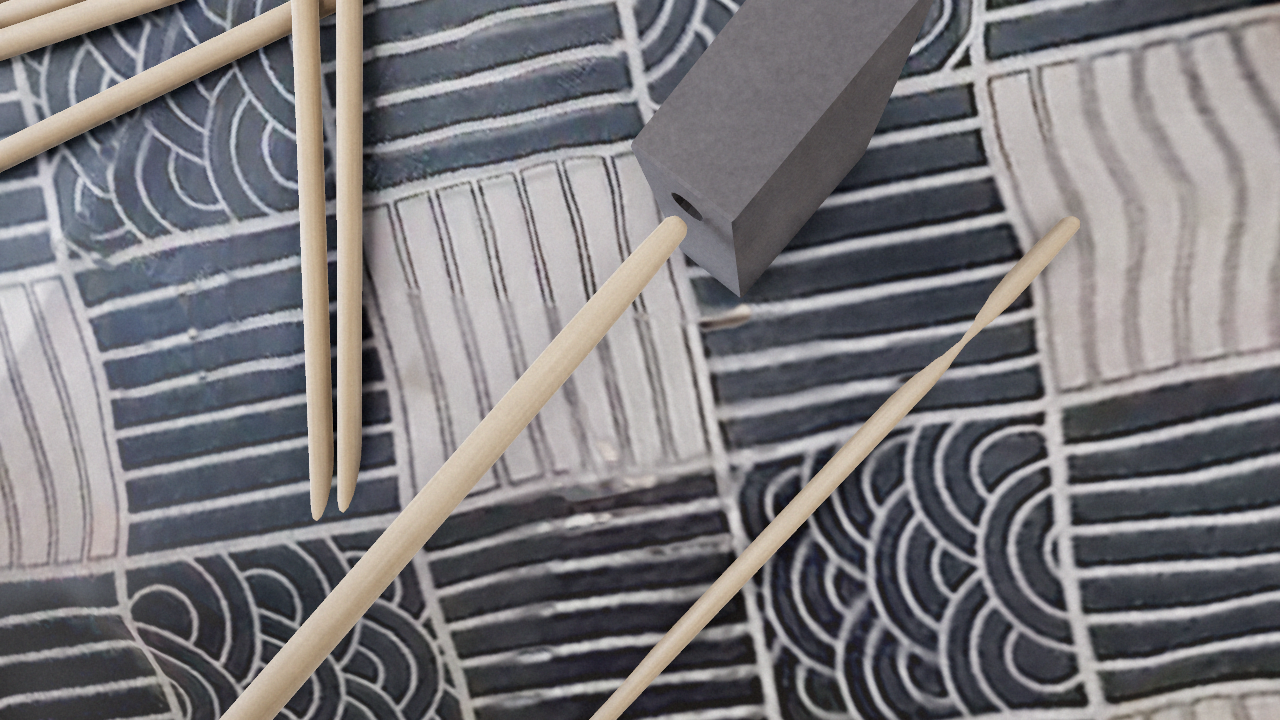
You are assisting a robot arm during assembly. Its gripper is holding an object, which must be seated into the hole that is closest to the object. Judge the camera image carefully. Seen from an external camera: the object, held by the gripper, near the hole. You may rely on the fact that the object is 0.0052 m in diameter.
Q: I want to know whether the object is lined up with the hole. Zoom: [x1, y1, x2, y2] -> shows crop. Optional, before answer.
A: [580, 140, 760, 320]
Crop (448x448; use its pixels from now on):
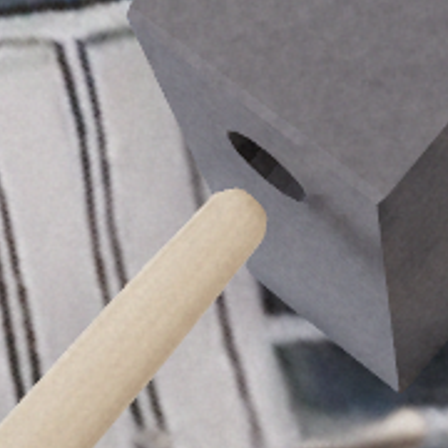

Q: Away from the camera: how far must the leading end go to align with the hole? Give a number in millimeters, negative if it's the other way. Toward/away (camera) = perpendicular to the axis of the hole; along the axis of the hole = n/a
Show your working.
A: Leading end at (249, 205), hole at (267, 167)
Gap along the axis ≈ 2.9 mm
Pushed straight in, it lands at (279, 168)
Its miss has a component of 7.5 px towards the camera
Scale that way ≈ 3.5 px/mm
Offset = 7.5 / 3.5 = 2.1 mm
=> 2.1

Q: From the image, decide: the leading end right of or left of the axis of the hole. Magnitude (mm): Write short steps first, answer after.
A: Leading end at (249, 205), hole at (267, 167)
Gap along the axis ≈ 2.9 mm
Pushed straight in, it lands at (279, 168)
Its miss has a component of 10.1 px right
Scale that way ≈ 16.5 px/mm
Offset = 10.1 / 16.5 = 0.6 mm
=> 0.6 mm right

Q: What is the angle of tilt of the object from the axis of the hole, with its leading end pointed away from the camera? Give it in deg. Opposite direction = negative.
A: 11

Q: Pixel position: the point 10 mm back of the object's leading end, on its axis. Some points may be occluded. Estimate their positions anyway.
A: (142, 327)

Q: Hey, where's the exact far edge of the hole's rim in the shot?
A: (260, 175)

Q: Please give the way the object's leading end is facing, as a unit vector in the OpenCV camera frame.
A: [0.64, -0.76, 0.12]

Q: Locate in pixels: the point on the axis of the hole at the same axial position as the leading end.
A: (237, 203)
